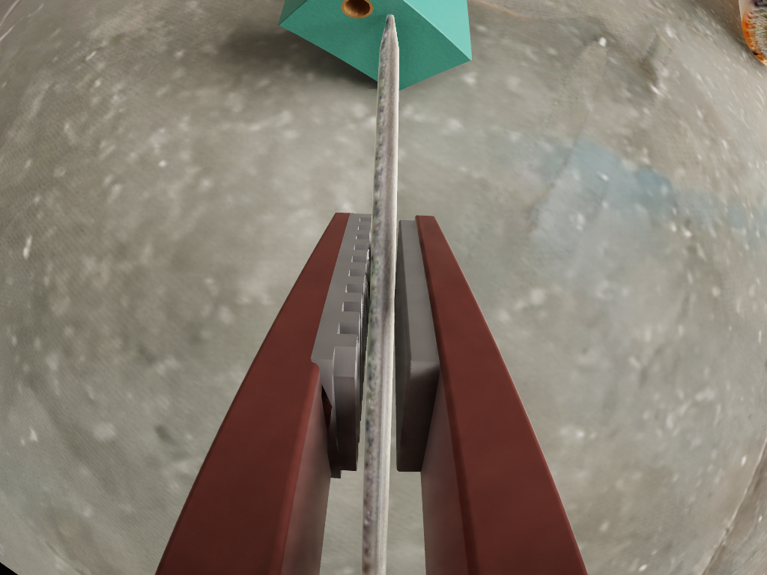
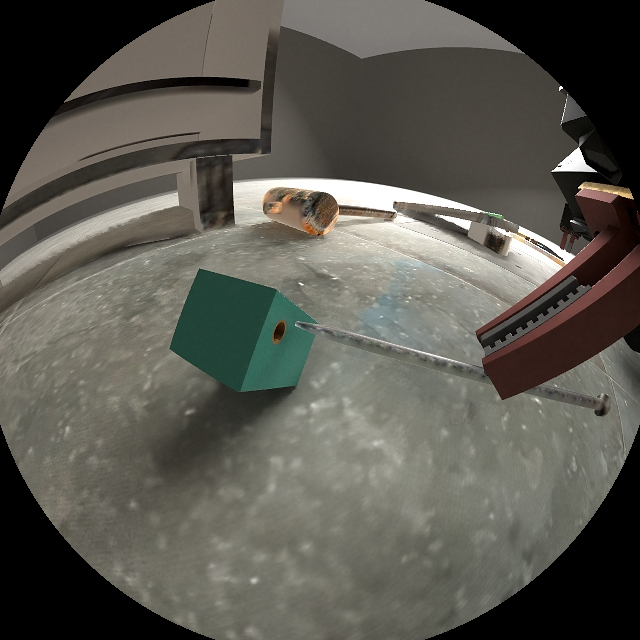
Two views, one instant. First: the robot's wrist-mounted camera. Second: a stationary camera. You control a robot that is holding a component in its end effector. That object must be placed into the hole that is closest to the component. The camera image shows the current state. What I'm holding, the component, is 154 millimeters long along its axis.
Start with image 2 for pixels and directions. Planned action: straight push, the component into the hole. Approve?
Not yet. Tilt the component's back end 2 deg toward the bottom of the picture, pivoting on its leading end. Move the component 5.0 mm toward the bottom of the picture and 8.3 mm toward the viewer. Then guide it straight in.

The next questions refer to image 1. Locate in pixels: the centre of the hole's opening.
(357, 7)

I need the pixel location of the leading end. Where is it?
(390, 16)

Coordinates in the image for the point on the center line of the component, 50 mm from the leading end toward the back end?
(386, 166)

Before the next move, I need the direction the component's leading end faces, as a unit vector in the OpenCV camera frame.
[0.03, -0.99, 0.14]

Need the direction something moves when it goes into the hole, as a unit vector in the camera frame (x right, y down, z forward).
[0.05, -0.99, 0.11]

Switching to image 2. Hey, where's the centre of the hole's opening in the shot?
(279, 332)

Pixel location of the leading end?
(296, 323)

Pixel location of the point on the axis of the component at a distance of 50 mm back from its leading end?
(427, 360)

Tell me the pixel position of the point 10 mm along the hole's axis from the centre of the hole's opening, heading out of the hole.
(304, 341)

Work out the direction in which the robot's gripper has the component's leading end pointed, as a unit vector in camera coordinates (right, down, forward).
[-0.92, -0.25, 0.31]

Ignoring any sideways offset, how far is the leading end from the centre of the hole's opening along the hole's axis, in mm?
1.5 mm

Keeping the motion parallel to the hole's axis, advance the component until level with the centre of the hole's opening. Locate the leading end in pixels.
(292, 322)

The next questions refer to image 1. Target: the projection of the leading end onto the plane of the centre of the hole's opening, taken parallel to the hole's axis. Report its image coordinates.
(390, 13)

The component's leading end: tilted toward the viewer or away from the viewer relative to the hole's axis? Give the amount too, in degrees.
away, 2 deg

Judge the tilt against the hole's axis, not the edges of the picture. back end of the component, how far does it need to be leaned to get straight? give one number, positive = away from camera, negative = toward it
+2°

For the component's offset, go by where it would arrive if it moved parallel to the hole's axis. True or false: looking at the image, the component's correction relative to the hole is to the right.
False

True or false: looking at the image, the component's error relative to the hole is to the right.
True
